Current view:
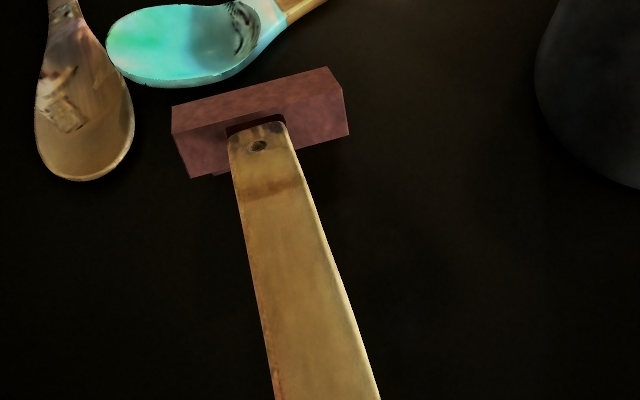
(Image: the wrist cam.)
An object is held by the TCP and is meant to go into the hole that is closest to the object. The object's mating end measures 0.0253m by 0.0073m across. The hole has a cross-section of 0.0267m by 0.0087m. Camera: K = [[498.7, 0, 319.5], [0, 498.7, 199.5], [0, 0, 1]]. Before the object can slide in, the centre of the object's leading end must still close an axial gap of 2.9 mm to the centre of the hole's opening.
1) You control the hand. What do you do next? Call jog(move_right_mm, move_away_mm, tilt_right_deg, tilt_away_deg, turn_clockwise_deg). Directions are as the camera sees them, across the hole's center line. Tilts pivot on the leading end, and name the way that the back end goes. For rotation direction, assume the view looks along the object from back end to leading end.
jog(-0.1, 0.4, 1, -2, 3)
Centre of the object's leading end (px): (256, 131)
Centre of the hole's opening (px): (255, 129)
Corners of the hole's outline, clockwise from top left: (221, 128), (283, 111), (287, 129), (227, 146)
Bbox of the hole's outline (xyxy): [221, 111, 287, 146]
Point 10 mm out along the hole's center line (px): (258, 140)
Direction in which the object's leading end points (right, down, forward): [-0.22, -0.59, 0.78]
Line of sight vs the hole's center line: 27°
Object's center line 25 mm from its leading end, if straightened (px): (264, 161)
